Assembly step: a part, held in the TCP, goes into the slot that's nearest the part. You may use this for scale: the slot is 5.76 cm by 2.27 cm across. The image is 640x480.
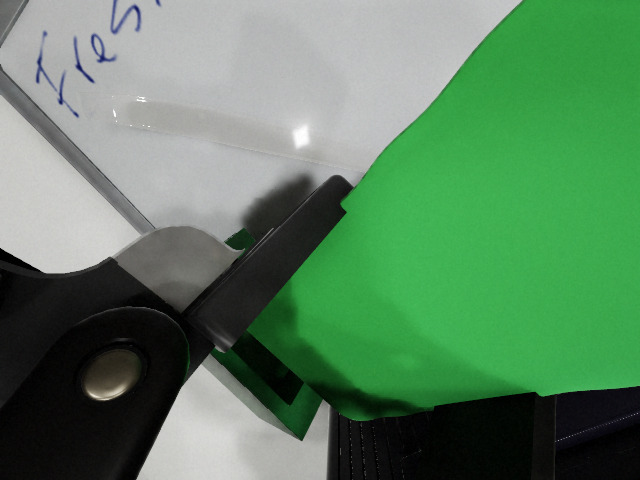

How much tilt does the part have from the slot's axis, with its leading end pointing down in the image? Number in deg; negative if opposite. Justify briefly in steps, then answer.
Leading end at (304, 347)
50 mm back along its center line: (404, 293)
If it were straight, that would be at (431, 356)
The difference has a component of 61.5 px up in the image
At about 4.36 px/mm, that's 61.5 / 4.36 = 14.1 mm
Its back end leans asin(14.1 / 50) = 16° that way, so its leading end points down in the image
So: +16
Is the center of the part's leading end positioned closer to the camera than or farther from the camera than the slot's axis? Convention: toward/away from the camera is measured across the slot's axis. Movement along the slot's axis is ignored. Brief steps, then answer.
Leading end at (304, 347), slot at (264, 340)
Gap along the axis ≈ 22.5 mm
Pushed straight in, it lands at (274, 345)
Its miss has a component of 11.2 px farther from the camera
Scale that way ≈ 2.01 px/mm
Offset = 11.2 / 2.01 = 5.6 mm
So: Farther
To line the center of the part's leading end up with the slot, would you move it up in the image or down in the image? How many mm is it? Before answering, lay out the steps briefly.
Leading end at (304, 347), slot at (264, 340)
Gap along the axis ≈ 22.5 mm
Pushed straight in, it lands at (274, 345)
Its miss has a component of 4.1 px down in the image
Scale that way ≈ 2.47 px/mm
Offset = 4.1 / 2.47 = 1.7 mm
So: 1.7 mm up
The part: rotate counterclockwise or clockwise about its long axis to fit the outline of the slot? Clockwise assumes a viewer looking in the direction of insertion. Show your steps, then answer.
Across its leading end, its midline runs from (256, 303) to (352, 390)
Matched to the slot, that would run from (255, 304) to (352, 388)
So it's rolled about 2° clockwise
So: Counterclockwise
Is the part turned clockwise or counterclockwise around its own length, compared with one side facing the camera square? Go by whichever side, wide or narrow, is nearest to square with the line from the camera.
Counterclockwise
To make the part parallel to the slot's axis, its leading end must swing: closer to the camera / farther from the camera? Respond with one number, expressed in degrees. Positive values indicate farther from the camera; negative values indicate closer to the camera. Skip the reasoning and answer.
-6
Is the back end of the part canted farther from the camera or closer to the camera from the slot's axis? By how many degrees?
6° closer
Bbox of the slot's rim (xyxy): [196, 274, 316, 407]
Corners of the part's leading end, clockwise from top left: (272, 286), (360, 366), (343, 418), (237, 324)
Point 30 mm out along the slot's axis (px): (305, 342)
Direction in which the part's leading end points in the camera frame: [-0.54, 0.55, 0.64]
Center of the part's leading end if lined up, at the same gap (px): (293, 341)
